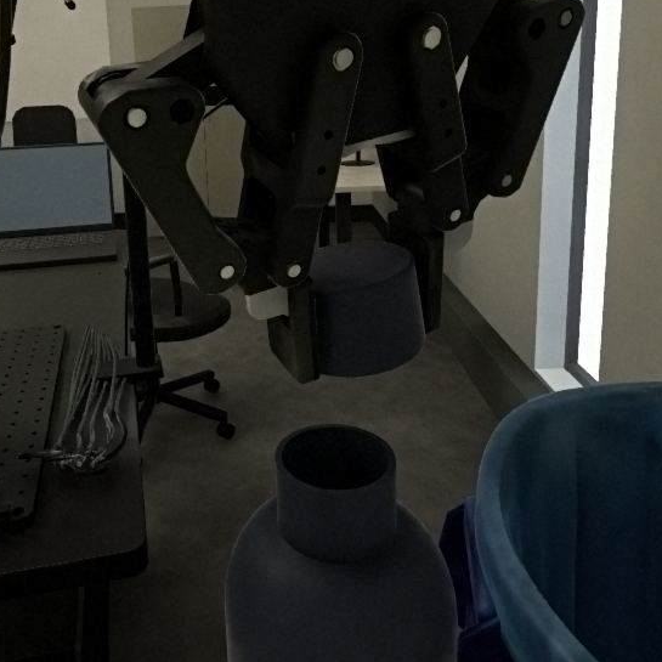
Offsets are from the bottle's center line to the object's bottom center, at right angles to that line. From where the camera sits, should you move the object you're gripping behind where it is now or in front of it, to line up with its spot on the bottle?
In front
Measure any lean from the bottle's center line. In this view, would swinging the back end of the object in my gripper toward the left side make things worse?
Yes
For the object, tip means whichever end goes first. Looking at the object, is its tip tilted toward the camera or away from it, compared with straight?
away
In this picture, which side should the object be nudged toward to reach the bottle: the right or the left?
It should be nudged toward the left.
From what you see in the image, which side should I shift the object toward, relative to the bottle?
The left
